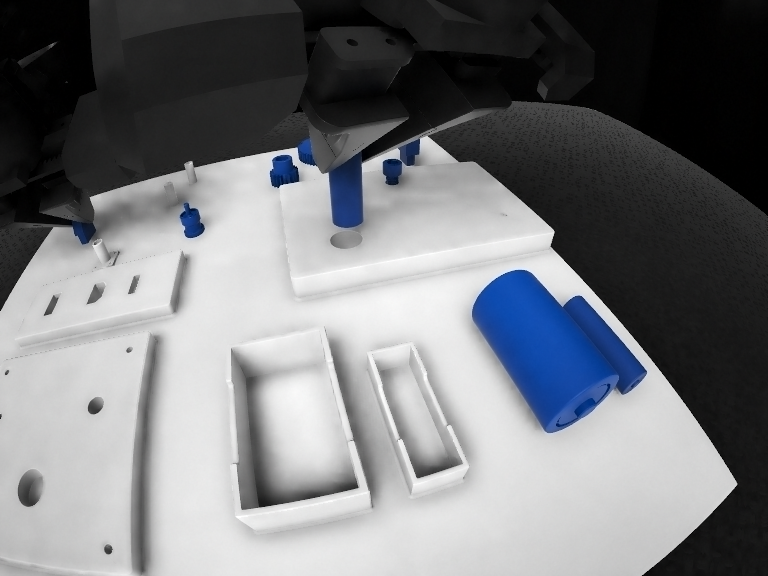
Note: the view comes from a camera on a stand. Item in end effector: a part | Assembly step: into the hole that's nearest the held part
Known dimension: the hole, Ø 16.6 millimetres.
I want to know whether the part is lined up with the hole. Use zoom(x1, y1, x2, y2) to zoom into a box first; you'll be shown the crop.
zoom(280, 120, 410, 250)
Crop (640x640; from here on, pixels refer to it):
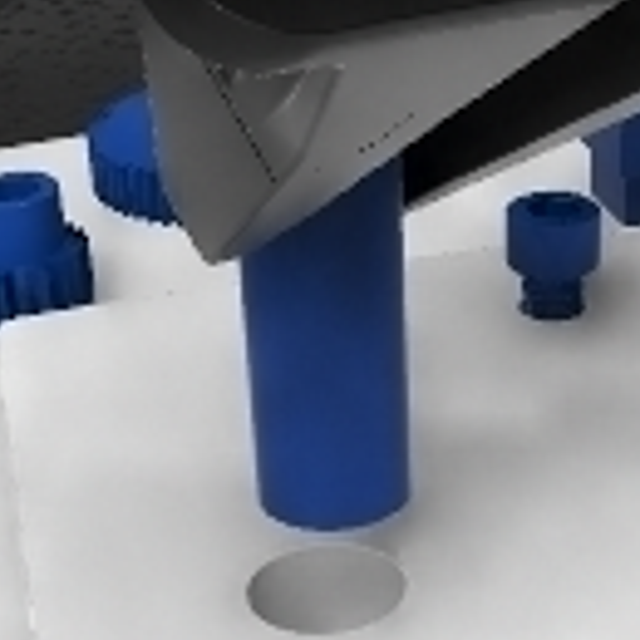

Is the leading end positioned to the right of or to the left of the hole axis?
right

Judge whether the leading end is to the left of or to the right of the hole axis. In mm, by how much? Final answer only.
right, 1.6 mm

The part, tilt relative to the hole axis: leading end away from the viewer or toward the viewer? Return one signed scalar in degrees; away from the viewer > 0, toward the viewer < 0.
-4

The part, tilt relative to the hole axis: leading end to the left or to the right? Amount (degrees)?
0 degrees

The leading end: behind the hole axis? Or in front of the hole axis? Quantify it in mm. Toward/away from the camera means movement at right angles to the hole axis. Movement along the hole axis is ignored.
behind, 1.4 mm

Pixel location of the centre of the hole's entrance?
x=326, y=586

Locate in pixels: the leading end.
x=335, y=497

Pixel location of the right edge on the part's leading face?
x=412, y=491

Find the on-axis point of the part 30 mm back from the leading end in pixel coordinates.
x=319, y=223

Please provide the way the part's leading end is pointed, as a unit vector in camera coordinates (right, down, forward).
[0.01, 0.79, 0.61]

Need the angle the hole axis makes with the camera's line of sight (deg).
56 degrees

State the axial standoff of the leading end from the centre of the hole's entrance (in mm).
10.2 mm

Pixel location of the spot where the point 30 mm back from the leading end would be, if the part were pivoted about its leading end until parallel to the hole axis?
x=318, y=231

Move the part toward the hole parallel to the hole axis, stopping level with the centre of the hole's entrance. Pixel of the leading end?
x=341, y=578

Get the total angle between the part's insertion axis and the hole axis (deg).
4 degrees
